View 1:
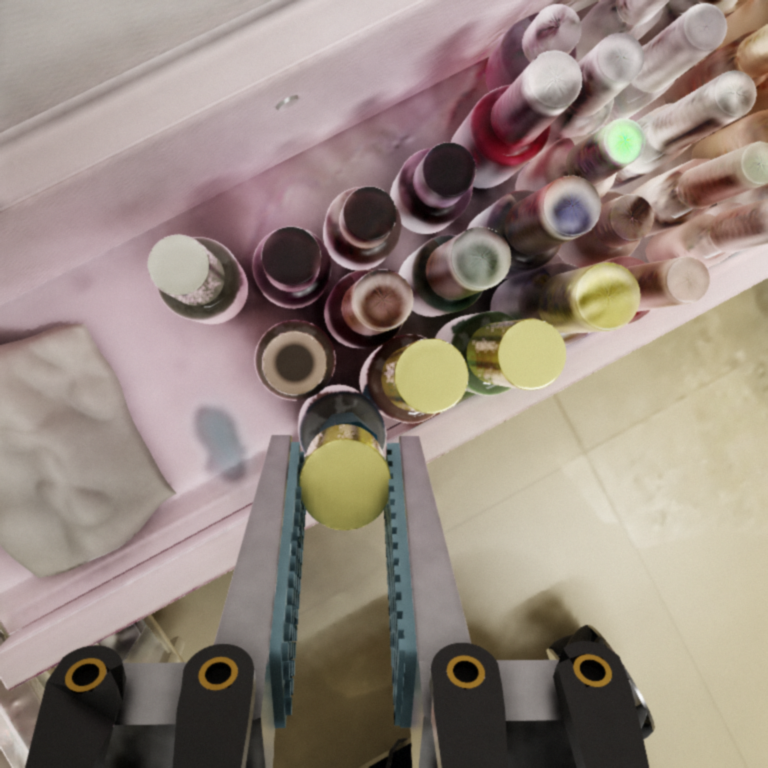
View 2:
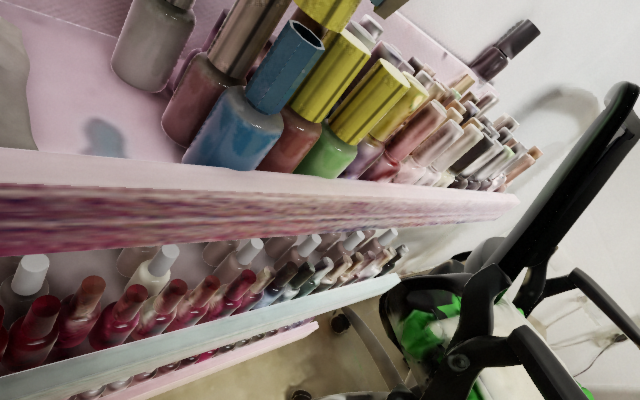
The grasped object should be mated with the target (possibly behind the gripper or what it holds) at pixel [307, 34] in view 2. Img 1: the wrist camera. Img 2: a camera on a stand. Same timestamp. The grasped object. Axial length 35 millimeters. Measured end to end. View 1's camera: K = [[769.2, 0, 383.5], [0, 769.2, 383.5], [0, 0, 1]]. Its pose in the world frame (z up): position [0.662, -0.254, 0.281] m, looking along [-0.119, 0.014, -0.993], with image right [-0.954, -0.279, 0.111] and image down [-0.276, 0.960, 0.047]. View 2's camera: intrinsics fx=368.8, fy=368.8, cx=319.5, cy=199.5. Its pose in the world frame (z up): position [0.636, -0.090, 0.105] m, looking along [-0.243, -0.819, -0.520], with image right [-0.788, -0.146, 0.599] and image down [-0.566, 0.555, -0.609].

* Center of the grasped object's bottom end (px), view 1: (344, 463)
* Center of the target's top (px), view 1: (350, 450)
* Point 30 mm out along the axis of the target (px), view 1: (359, 466)
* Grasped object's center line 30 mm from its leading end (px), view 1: (345, 481)
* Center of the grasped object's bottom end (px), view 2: (316, 13)
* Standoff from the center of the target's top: 8 mm
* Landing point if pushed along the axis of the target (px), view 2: (302, 33)
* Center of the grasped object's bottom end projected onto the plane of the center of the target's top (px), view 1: (342, 458)
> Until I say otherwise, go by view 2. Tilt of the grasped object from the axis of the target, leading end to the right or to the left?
Right
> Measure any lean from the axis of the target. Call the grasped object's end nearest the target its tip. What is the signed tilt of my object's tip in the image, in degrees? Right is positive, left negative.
3°
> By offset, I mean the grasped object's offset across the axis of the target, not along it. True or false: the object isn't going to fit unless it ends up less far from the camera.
False
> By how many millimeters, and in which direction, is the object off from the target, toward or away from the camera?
3 mm toward the camera
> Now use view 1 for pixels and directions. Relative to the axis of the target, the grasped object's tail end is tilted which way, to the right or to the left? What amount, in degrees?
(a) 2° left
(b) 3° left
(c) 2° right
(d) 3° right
b
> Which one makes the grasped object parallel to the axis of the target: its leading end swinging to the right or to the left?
Left
